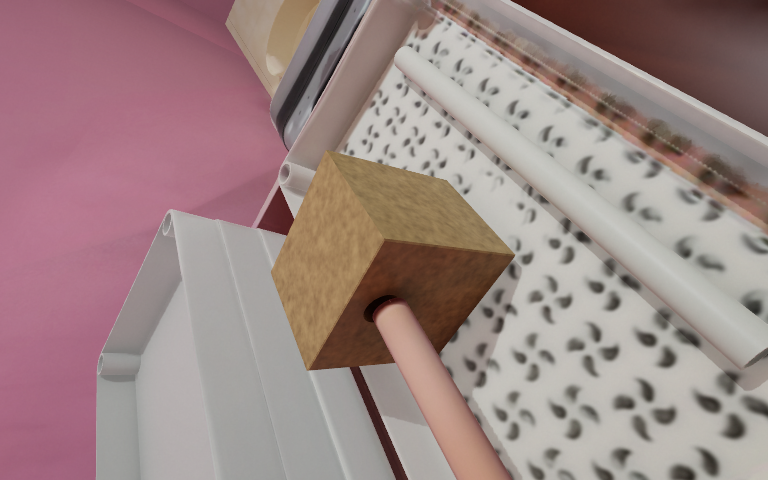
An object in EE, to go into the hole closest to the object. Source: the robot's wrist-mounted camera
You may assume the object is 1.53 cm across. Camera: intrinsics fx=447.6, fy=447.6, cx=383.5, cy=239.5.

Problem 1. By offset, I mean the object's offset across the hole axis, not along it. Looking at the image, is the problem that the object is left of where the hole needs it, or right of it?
It's right of it.
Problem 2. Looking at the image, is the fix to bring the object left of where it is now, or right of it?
The fix is to bring it left.
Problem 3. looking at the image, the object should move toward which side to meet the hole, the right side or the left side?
the left side
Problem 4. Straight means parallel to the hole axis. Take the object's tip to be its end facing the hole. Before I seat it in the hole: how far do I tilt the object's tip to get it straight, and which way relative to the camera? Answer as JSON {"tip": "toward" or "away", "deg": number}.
{"tip": "away", "deg": 2}
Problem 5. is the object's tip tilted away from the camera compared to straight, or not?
no
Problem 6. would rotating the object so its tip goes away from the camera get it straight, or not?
yes
